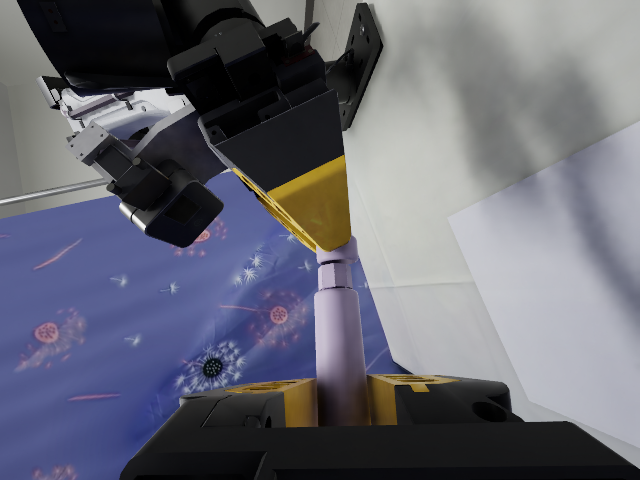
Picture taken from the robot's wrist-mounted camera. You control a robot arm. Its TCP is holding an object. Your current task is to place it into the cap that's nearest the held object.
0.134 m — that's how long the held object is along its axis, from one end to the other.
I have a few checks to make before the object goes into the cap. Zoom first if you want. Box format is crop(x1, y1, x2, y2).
crop(240, 220, 420, 400)
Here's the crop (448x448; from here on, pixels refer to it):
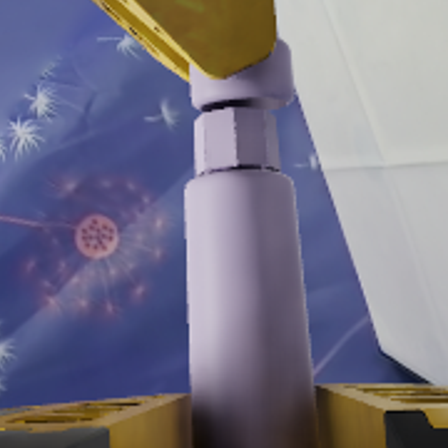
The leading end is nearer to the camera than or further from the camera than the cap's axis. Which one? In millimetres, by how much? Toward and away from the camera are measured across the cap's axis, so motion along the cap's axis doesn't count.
Can't tell exactly from this view: probably between 4.0 mm nearer and 10.0 mm further. I'd look again from closer, or from another side.
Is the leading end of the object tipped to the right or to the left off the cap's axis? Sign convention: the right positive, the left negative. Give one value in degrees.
0
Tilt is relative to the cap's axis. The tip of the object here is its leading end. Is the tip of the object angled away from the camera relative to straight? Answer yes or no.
yes
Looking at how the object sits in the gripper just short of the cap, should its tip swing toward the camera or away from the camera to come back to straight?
Its tip should swing 8° toward the camera.
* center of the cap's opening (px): (243, 106)
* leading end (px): (234, 119)
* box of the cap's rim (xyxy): [199, 97, 287, 113]
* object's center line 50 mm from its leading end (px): (252, 394)
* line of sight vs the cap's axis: 80°
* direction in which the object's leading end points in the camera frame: [-0.04, -0.92, 0.40]
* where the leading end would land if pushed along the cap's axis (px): (233, 106)
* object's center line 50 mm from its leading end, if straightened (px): (253, 386)
